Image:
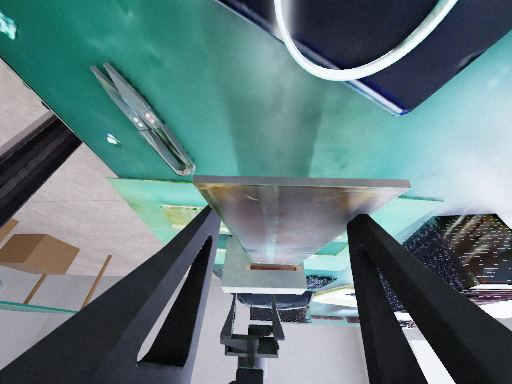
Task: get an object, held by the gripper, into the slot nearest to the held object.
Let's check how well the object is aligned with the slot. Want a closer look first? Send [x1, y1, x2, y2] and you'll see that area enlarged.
[190, 140, 360, 310]
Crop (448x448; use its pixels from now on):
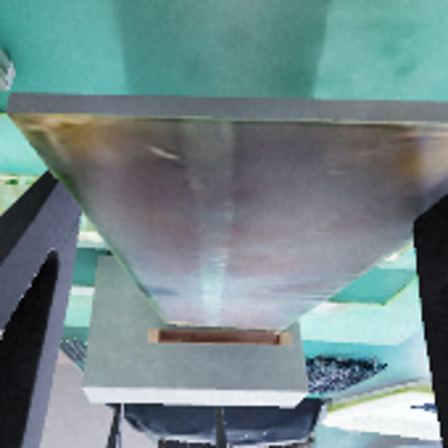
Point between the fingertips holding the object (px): (243, 192)
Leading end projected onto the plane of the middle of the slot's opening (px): (222, 326)
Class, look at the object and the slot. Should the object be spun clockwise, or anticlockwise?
anticlockwise
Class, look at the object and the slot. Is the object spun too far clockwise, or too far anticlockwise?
clockwise
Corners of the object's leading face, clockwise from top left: (166, 318), (281, 325), (281, 330), (165, 323)
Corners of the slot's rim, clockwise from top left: (158, 330), (279, 332), (280, 344), (158, 341)
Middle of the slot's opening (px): (219, 337)
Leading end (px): (222, 324)
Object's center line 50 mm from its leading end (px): (225, 314)
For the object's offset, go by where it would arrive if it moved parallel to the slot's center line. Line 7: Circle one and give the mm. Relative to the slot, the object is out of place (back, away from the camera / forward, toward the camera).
Back, away from the camera, 6.9 mm
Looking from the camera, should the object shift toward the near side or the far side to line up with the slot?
Near side
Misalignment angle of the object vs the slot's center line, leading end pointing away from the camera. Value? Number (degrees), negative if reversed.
+12
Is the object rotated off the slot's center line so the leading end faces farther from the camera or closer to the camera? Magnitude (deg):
Farther, 12 deg
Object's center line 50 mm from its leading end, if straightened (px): (231, 295)
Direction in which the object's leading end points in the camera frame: [0.06, 0.44, 0.90]
